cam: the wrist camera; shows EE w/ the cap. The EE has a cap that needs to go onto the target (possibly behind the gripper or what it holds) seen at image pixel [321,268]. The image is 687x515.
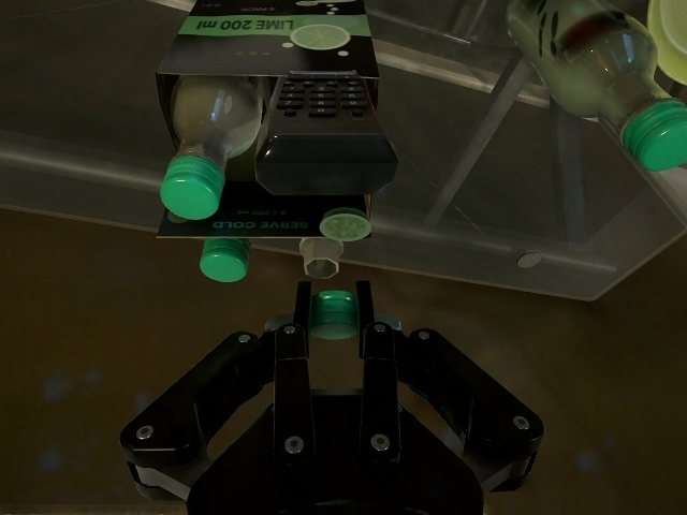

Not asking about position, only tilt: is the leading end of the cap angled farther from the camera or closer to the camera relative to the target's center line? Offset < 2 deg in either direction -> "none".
closer
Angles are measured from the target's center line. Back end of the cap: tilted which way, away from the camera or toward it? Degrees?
Away from the camera, 8°
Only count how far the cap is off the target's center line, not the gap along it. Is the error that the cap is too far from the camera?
No
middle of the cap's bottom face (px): (333, 301)
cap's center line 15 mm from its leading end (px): (334, 328)
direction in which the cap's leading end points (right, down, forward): [-0.02, -0.85, 0.52]
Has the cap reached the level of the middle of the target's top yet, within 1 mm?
no
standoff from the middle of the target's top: 24 mm
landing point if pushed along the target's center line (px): (333, 264)
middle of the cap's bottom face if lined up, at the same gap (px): (321, 305)
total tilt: 8 deg
